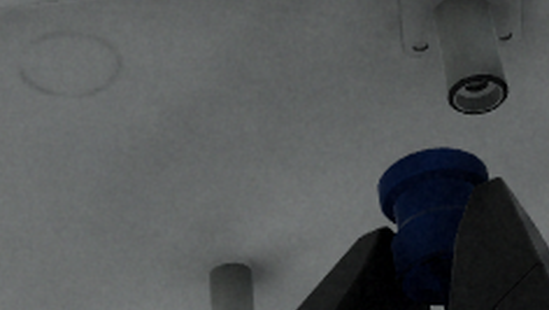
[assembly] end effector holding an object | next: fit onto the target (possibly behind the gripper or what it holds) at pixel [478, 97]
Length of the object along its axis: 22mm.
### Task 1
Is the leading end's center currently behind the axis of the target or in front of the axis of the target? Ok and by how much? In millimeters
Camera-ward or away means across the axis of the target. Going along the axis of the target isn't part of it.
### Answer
In front, 4 mm
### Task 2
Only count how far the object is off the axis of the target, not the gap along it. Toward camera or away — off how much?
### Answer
4 mm toward the camera.
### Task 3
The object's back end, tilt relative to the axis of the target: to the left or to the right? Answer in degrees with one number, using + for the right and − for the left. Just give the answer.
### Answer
1
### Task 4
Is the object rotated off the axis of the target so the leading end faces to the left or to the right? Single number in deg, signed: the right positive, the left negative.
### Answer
-1
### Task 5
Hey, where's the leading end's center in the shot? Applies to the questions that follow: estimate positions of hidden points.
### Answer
(432, 178)
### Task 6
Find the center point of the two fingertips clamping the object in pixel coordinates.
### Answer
(454, 220)
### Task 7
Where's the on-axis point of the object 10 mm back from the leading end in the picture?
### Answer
(444, 244)
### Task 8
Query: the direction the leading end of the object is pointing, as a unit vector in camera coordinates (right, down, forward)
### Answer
[-0.14, -0.76, 0.64]
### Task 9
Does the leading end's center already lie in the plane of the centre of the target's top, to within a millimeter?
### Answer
No
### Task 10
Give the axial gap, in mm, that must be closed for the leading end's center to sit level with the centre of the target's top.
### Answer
14 mm
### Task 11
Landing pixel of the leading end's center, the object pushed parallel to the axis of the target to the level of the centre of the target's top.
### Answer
(417, 91)
